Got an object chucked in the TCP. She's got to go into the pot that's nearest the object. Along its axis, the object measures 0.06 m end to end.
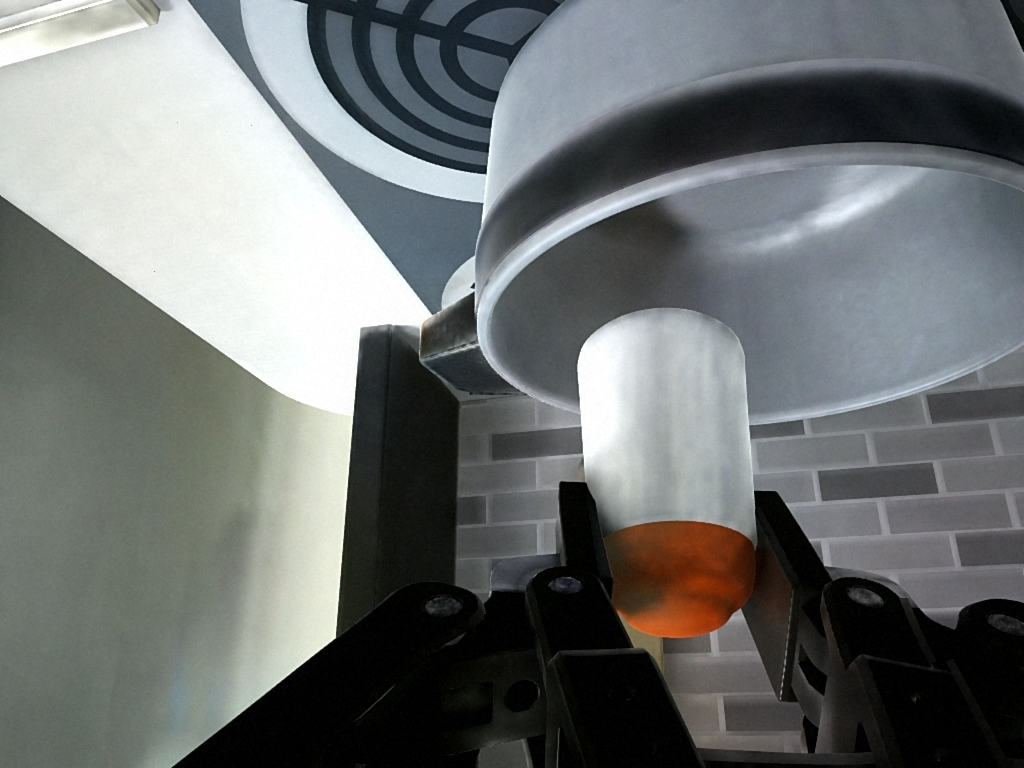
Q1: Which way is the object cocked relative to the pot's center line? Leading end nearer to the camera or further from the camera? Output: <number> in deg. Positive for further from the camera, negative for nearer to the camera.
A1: 12
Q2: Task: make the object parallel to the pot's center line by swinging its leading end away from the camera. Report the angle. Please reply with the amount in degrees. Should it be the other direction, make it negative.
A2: -12
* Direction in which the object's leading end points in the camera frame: [0.04, -0.83, 0.56]
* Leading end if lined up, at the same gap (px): (763, 354)
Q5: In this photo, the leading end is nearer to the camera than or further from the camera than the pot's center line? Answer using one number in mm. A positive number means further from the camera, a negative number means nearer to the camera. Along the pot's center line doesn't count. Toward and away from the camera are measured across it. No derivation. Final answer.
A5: -7.1
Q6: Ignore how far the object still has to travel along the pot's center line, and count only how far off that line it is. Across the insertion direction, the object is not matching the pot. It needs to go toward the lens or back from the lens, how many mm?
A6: Back from the lens, 7.1 mm.
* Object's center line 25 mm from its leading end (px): (665, 454)
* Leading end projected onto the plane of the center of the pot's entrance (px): (657, 332)
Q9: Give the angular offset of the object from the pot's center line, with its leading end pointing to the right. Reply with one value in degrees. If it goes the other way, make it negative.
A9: 0
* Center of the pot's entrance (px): (760, 334)
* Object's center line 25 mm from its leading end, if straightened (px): (667, 464)
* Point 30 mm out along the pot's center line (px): (778, 466)
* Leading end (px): (659, 352)
